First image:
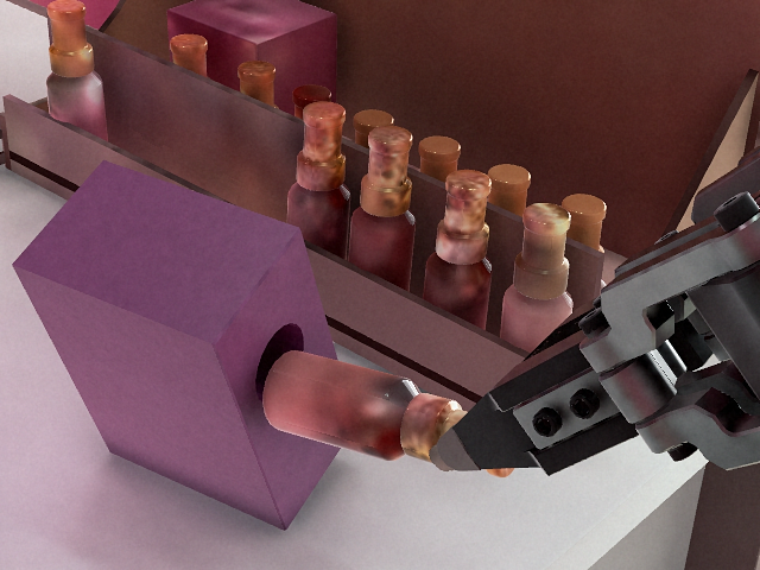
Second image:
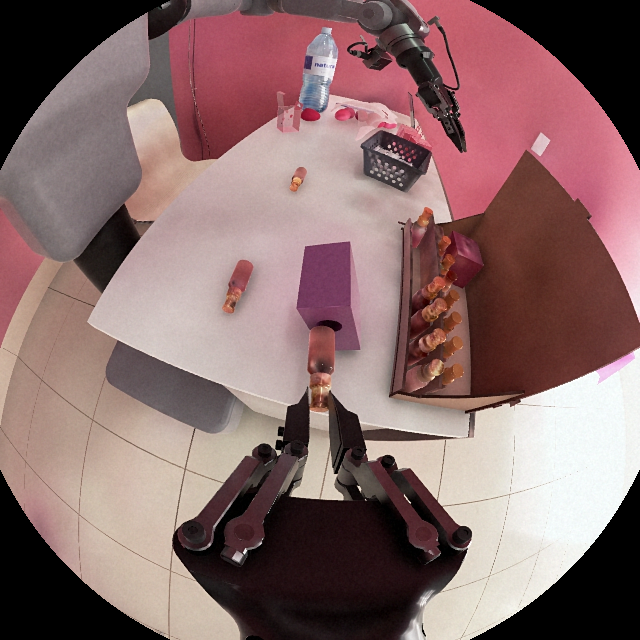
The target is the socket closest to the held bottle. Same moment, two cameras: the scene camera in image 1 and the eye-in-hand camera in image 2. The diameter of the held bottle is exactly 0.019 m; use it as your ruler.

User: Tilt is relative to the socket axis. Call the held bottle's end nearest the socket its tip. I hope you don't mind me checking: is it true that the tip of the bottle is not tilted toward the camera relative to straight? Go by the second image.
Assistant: Yes

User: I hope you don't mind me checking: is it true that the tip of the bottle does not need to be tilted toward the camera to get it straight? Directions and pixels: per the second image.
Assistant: No

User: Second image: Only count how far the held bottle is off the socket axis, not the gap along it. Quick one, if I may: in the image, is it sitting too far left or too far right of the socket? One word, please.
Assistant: left

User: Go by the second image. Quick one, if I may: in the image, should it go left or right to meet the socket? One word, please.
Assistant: right

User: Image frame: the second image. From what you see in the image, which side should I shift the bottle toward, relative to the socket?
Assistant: The right

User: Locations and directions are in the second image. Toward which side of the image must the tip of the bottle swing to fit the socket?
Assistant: Right

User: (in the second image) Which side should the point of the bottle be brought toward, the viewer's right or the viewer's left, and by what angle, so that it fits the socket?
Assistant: The viewer's right, 2°

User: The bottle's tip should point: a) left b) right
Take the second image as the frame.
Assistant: b

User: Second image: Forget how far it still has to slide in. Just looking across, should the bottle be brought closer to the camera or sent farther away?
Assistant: closer
